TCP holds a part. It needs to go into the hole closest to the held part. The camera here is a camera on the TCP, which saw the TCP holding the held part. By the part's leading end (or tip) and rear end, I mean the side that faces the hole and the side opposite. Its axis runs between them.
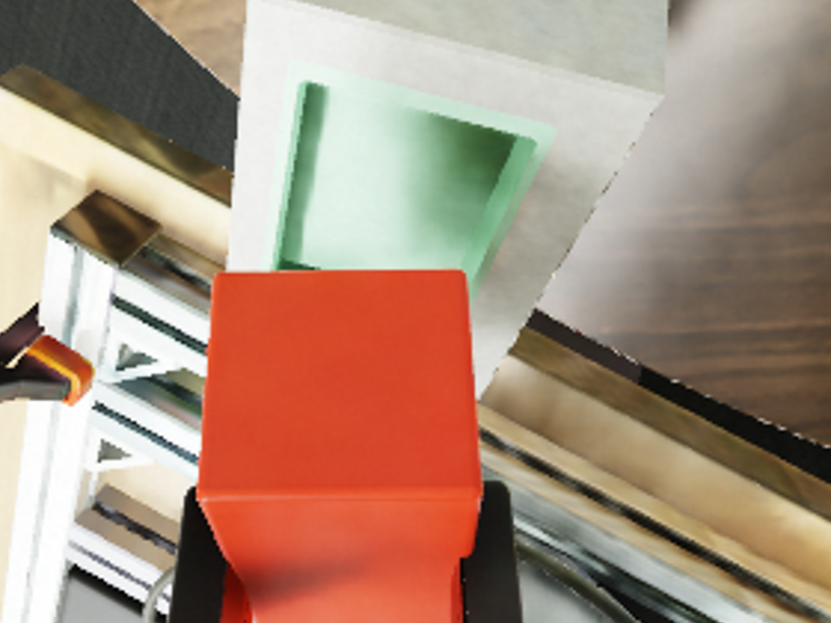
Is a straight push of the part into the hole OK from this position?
Not yet. Tilt the part's rear end 10° left and 2° away from the camera, pivoting on its leading end. Turn it 11° clockwise, as seen from its rear end. Then slide it straight in.
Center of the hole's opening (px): [379, 242]
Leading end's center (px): [351, 386]
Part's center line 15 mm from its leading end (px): [350, 487]
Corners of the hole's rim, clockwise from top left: [298, 78], [540, 139], [436, 356], [263, 316]
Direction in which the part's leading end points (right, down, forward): [-0.01, -0.86, 0.51]
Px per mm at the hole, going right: 6.6
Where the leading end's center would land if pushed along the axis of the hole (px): [380, 242]
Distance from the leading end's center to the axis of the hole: 0.2 mm
